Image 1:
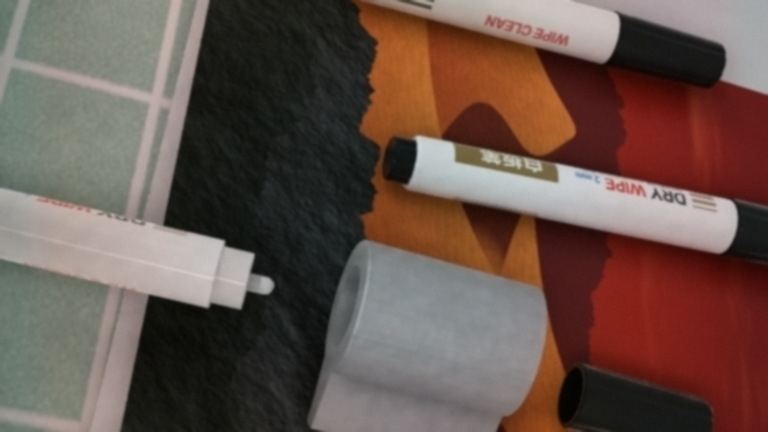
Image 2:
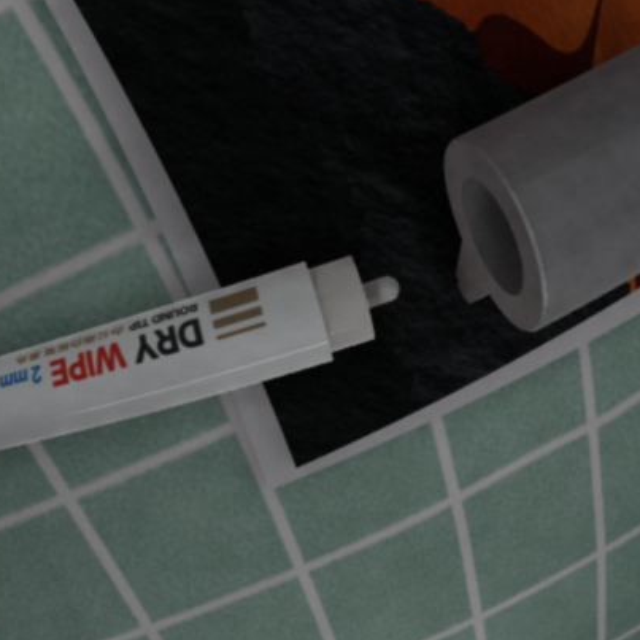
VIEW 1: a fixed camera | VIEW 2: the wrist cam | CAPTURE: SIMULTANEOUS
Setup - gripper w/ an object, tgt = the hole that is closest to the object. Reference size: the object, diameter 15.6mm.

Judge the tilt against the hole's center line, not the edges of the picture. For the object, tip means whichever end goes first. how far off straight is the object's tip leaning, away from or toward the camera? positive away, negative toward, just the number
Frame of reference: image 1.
-9°
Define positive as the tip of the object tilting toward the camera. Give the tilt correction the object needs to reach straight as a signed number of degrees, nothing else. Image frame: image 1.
-9
